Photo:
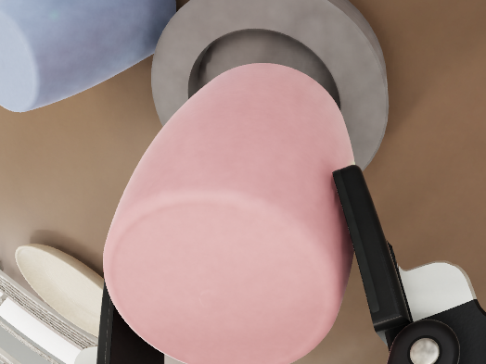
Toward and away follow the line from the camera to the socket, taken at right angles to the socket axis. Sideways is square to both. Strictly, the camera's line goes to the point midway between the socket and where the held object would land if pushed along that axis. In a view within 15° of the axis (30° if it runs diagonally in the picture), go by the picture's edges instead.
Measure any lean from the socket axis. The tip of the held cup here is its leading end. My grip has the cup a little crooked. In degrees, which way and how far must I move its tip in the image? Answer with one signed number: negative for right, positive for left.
-2°
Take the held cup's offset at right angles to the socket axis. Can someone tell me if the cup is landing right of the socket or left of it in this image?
It's landing right of it.
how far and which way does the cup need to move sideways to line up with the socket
11.3 mm left
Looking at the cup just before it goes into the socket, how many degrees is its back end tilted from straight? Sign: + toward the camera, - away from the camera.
+18°
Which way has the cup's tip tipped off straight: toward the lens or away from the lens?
Away from the lens, by 18°.
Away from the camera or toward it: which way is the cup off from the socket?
away
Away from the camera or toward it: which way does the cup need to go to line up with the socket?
toward
